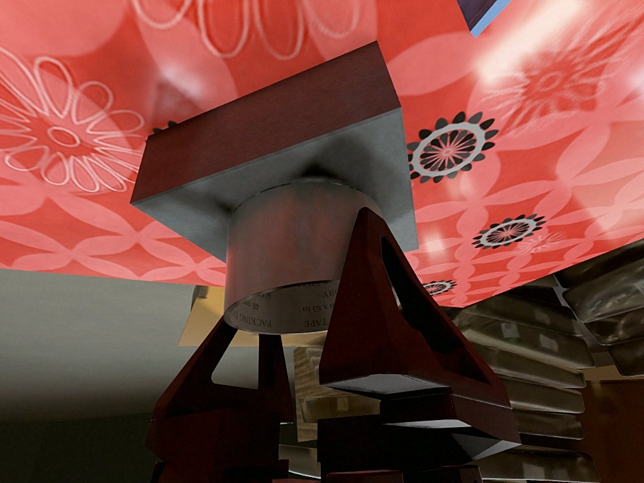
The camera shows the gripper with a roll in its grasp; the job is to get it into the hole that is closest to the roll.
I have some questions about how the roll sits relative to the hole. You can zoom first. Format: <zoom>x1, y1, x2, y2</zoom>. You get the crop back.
<zoom>140, 60, 440, 360</zoom>
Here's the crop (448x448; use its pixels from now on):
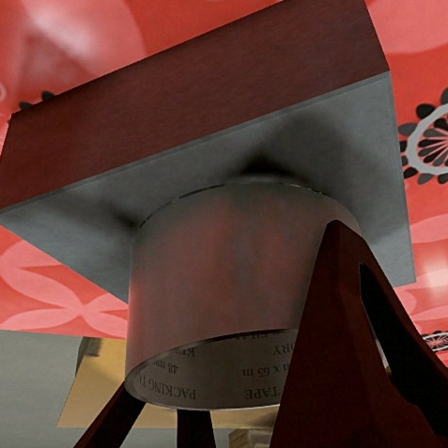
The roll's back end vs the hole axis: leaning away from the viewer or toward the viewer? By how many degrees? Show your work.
If it were straight, the roll would be seen about 58° from end-on
It's seen about 59° from end-on
Its back end leans 59 - 58 = 1° away from the viewer, so its leading end points toward the viewer
Answer: 1 degree away
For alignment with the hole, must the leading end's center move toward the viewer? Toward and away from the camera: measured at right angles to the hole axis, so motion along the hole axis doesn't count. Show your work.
Leading end at x=248, y=258, hole at x=247, y=256
Gap along the axis ≈ 3.0 mm
Pushed straight in, it lands at x=248, y=251
Its miss has a component of 5.0 px toward the viewer
Scale that way ≈ 1.42 px/mm
Offset = 5.0 / 1.42 = 3.5 mm
Answer: No
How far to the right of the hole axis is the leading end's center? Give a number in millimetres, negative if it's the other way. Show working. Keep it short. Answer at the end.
Leading end at x=248, y=258, hole at x=247, y=256
Gap along the axis ≈ 3.0 mm
Pushed straight in, it lands at x=248, y=251
Its miss has a component of 1.0 px to the right
Scale that way ≈ 2.67 px/mm
Offset = 1.0 / 2.67 = 0.4 mm
Answer: +0.4
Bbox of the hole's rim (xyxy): [131, 181, 359, 305]
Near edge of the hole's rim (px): x=240, y=181
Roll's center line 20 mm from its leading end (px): x=253, y=307
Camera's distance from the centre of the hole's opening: 16.6 cm
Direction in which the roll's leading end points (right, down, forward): [-0.11, -0.87, 0.49]
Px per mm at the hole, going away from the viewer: 1.4
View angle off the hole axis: 58 degrees
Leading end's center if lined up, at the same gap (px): x=248, y=263
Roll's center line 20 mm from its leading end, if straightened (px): x=253, y=307
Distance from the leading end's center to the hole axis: 3.5 mm
